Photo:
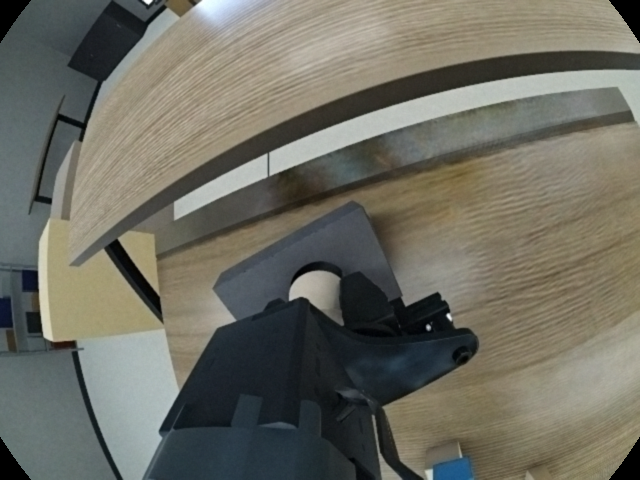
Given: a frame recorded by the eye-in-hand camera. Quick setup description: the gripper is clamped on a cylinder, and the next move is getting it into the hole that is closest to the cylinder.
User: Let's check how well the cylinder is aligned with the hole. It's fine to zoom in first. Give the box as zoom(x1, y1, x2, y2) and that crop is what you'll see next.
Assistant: zoom(270, 200, 400, 330)
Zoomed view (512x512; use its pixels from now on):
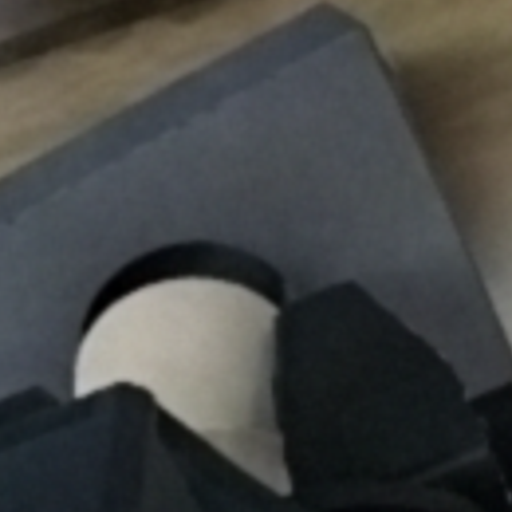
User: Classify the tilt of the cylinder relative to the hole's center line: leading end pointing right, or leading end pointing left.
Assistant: right
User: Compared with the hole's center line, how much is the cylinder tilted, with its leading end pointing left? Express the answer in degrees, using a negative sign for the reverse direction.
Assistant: -5.6
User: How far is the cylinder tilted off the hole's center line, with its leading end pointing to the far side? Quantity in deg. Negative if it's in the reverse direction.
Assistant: -5.5
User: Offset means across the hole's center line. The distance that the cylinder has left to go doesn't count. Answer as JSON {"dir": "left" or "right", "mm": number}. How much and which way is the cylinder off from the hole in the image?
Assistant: {"dir": "left", "mm": 1.4}
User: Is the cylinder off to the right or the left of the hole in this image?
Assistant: The left
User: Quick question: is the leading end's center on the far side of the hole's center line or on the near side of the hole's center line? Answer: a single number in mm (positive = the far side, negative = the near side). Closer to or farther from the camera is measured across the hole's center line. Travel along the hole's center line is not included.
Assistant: -2.2
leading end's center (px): [189, 372]
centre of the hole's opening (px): [192, 345]
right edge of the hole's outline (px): [301, 316]
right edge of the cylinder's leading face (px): [300, 349]
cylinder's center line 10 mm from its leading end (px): [192, 417]
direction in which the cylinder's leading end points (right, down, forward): [-0.05, -0.39, 0.92]
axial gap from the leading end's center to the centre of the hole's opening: 11.6 mm
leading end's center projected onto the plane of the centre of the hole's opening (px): [179, 334]
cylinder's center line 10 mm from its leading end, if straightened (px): [198, 409]
